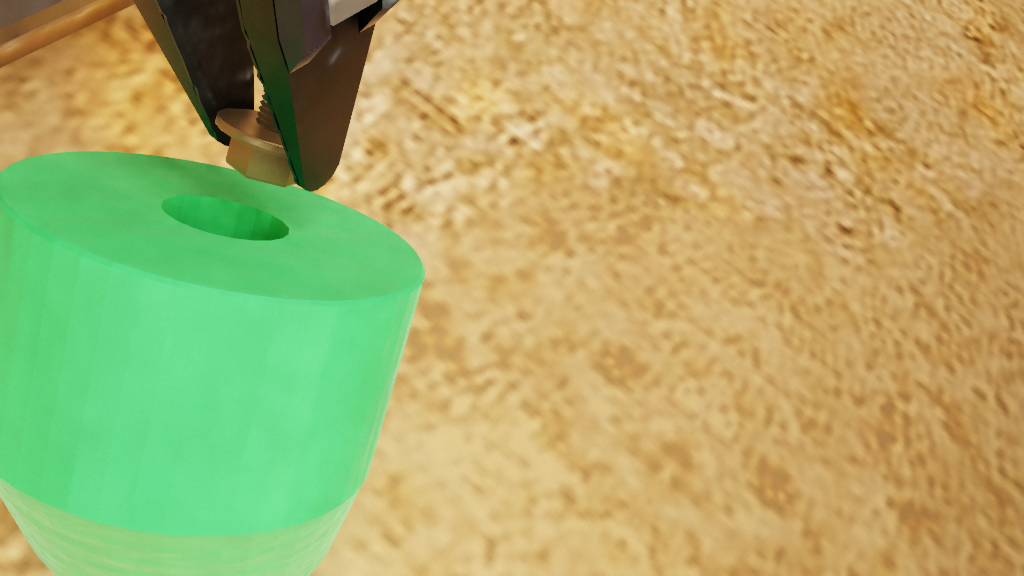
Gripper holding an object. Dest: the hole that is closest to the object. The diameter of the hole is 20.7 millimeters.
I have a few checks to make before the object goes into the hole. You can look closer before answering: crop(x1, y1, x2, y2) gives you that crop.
crop(80, 0, 390, 310)
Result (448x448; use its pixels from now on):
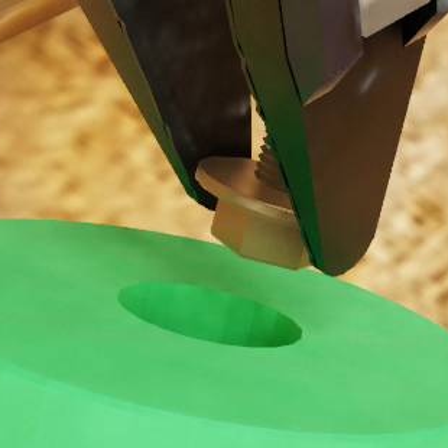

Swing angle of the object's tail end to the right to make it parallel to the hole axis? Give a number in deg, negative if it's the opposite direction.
-2

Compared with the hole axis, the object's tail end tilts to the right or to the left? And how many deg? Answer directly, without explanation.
2 degrees right

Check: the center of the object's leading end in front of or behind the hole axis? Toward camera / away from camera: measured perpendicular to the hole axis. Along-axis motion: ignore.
behind

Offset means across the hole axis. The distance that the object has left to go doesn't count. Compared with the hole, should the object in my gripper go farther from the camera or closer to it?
It should go closer to the camera.

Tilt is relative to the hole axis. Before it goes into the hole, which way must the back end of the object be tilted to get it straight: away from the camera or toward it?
The back end must be tilted 3° away from the camera.

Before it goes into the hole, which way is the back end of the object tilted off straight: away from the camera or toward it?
The back end is tilted 3° toward the camera.

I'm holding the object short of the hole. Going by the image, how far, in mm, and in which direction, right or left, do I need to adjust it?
4 mm, left

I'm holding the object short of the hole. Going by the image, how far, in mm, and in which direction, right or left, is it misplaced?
4 mm, right

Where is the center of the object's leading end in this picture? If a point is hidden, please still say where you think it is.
x=267, y=250

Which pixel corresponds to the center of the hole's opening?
x=211, y=314

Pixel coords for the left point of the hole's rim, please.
x=117, y=292

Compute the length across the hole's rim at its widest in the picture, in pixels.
188

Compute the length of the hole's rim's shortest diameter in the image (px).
52

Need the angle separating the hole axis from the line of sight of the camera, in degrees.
73

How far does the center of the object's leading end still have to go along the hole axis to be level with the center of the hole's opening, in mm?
8 mm

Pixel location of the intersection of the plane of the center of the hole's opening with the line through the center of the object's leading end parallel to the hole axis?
x=252, y=313
